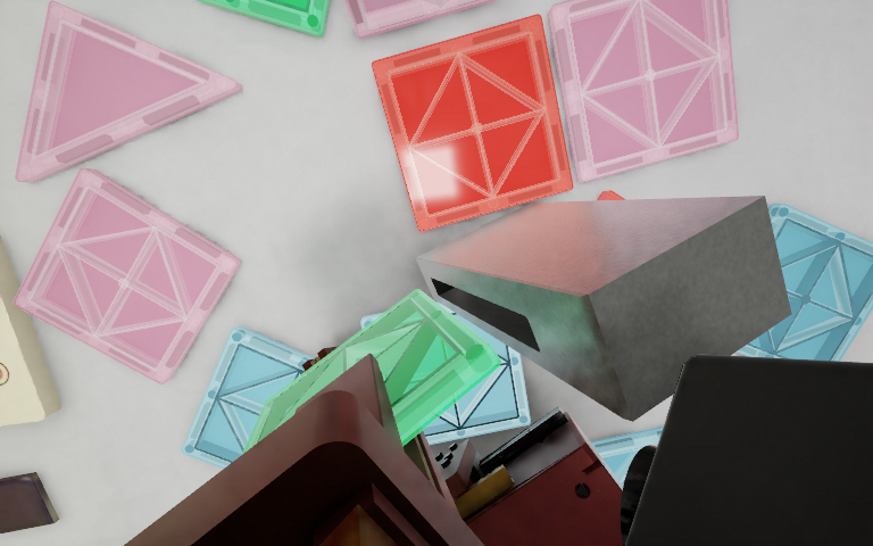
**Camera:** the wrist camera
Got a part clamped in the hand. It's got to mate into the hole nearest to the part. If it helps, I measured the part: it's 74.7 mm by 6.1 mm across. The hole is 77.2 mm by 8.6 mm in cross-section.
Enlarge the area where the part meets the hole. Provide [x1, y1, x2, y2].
[300, 190, 630, 520]
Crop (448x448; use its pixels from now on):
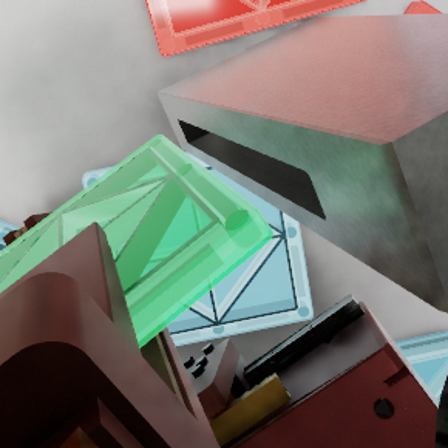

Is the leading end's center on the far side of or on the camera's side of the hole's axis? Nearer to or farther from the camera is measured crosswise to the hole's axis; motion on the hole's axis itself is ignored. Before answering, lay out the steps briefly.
Leading end at [200, 167], hole at [226, 152]
Gap along the axis ≈ 5.8 mm
Pushed straight in, it lands at [221, 156]
Its miss has a component of 6.0 px away from the camera
Scale that way ≈ 1.01 px/mm
Offset = 6.0 / 1.01 = 5.9 mm
Answer: Far side

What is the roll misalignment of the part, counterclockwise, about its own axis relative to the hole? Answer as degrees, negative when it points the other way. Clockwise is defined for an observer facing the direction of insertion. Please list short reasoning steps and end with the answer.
Across its leading end, its midline runs from [193, 158] to [207, 177]
Matched to the hole, that would run from [193, 157] to [207, 177]
So it's rolled about 2° clockwise
Answer: -2

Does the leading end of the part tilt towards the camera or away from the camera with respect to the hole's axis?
Towards

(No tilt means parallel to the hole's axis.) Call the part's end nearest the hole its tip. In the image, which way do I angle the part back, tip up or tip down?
Tip down

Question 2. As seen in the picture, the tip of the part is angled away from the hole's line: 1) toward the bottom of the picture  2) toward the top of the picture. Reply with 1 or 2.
2

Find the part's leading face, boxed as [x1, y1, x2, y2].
[160, 132, 277, 235]

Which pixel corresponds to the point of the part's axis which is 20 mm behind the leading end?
[131, 220]

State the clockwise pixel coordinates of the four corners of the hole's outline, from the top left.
[176, 118], [307, 171], [327, 222], [188, 143]

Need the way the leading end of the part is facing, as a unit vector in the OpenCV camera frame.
[0.79, -0.59, 0.14]
